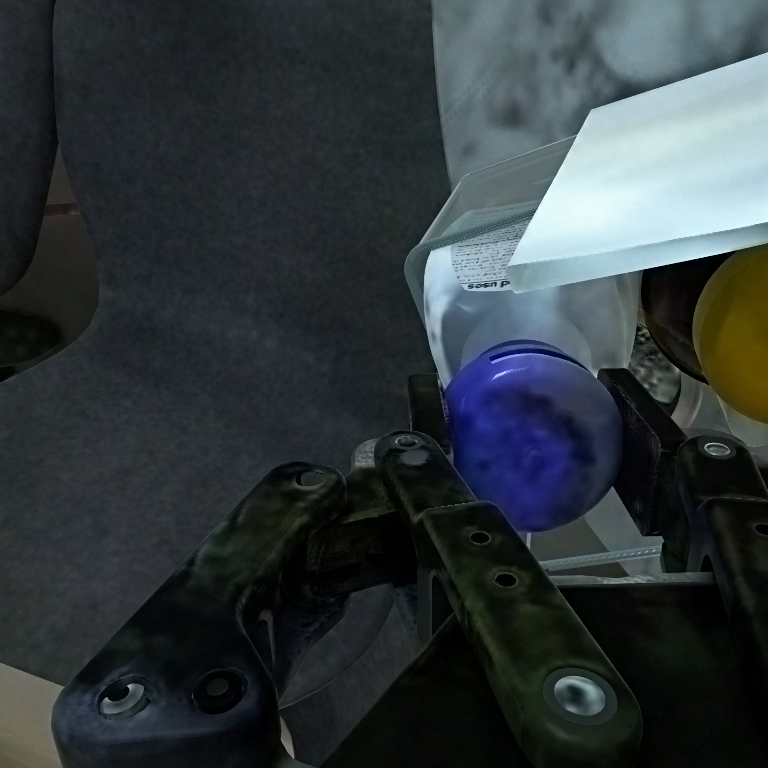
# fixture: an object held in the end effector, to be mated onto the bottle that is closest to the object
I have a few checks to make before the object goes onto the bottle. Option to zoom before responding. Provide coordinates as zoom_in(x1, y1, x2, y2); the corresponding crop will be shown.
zoom_in(390, 290, 680, 580)
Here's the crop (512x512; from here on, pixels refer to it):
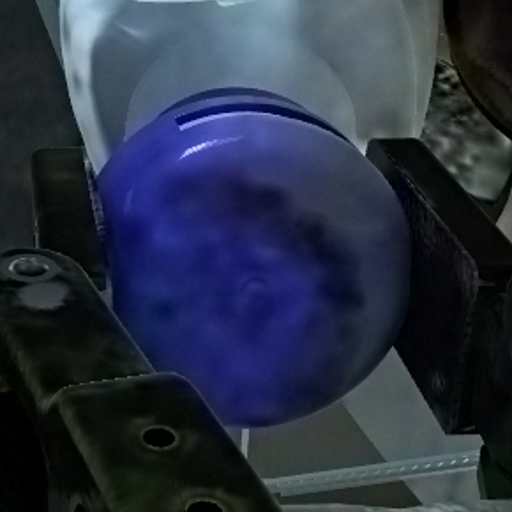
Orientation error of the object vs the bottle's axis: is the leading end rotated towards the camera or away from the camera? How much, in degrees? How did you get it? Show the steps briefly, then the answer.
Leading end at (230, 244)
10 mm back along its center line: (246, 273)
If it were straight, that would be at (227, 286)
The difference has a component of 13.1 px towards the camera
At about 6.87 px/mm, that's 13.1 / 6.87 = 1.9 mm
Its back end leans asin(1.9 / 10) = 11° that way, so its leading end points away from the camera
Answer: 11° away
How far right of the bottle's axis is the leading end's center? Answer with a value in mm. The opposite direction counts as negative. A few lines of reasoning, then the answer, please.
Leading end at (230, 244), bottle at (235, 185)
Gap along the axis ≈ 16.6 mm
Pushed straight on, it lands at (236, 184)
Its miss has a component of 0.7 px right
Scale that way ≈ 7.21 px/mm
Offset = 0.7 / 7.21 = 0.1 mm
Answer: 0.1
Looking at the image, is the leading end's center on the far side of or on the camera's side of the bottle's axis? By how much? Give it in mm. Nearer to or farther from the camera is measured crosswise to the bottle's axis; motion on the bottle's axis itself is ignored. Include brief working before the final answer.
Leading end at (230, 244), bottle at (235, 185)
Gap along the axis ≈ 16.6 mm
Pushed straight on, it lands at (236, 184)
Its miss has a component of 1.7 px towards the camera
Scale that way ≈ 6.21 px/mm
Offset = 1.7 / 6.21 = 0.3 mm
Answer: 0.3 mm to the camera's side
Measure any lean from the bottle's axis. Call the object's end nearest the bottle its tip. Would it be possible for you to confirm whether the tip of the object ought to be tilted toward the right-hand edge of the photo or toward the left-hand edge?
It ought to be tilted toward the right-hand edge.
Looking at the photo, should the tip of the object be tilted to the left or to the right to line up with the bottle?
To the right.
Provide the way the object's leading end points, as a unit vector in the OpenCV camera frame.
[0.00, -0.29, 0.96]
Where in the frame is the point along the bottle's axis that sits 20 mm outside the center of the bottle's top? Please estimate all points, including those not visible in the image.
(228, 260)
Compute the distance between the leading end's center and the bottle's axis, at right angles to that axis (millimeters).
0.3
